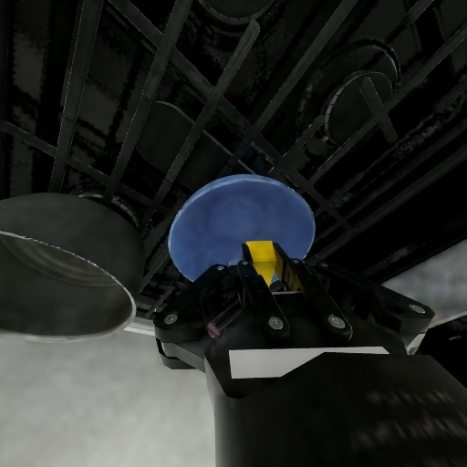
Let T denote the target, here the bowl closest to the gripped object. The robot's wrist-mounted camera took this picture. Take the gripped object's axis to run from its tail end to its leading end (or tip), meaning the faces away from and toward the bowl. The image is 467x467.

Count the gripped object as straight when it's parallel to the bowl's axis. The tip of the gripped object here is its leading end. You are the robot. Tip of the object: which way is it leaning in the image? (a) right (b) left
a
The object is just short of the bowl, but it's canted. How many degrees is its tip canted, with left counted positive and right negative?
-3°
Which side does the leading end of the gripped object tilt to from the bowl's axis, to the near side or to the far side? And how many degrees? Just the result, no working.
near side, 6°
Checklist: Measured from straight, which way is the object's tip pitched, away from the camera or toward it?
The tip is pitched 6° toward the camera.
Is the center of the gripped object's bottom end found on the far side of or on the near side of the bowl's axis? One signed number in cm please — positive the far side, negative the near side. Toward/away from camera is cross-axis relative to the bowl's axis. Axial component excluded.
1.52
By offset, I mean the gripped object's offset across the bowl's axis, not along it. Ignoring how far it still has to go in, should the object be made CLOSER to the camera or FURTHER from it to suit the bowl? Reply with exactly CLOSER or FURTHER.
CLOSER
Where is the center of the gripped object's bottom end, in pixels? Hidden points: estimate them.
[254, 264]
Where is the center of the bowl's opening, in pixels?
[243, 249]
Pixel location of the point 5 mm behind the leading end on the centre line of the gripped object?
[255, 268]
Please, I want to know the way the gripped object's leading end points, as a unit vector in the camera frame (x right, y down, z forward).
[-0.06, -0.69, 0.72]
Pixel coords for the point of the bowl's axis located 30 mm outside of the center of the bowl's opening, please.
[247, 269]
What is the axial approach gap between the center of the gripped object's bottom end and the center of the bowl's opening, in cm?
1.30 cm
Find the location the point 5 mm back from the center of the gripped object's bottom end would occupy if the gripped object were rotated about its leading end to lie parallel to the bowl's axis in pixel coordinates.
[255, 267]
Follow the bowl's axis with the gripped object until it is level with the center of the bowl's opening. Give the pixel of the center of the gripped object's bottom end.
[252, 256]
